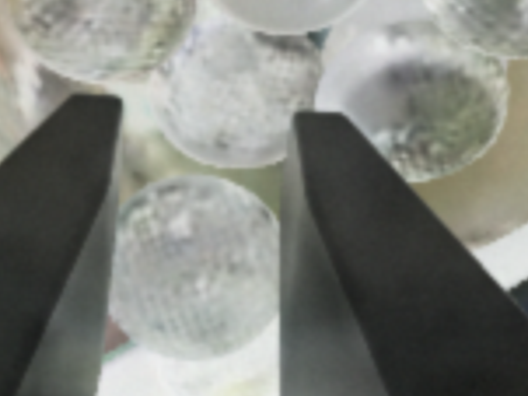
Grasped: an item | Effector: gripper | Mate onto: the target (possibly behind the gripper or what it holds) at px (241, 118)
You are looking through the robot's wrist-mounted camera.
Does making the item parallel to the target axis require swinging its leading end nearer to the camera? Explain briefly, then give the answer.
If it were straight, the item would be seen about 46° from end-on
It's seen about 24° from end-on
Its back end leans 46 - 24 = 22° nearer to the camera, so its leading end points further from the camera
Answer: yes

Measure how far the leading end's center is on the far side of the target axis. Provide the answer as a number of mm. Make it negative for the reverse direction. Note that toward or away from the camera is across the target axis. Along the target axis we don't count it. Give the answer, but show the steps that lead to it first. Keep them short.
Leading end at x=193, y=263, target at x=241, y=118
Gap along the axis ≈ 8.2 mm
Pushed straight on, it lands at x=192, y=193
Its miss has a component of 73.1 px further from the camera
Scale that way ≈ 8.97 px/mm
Offset = 73.1 / 8.97 = 8.1 mm
Answer: 8.1
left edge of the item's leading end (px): x=96, y=266
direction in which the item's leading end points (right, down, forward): [0.01, -0.17, 0.99]
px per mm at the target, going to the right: 12.0
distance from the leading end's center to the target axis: 9.3 mm
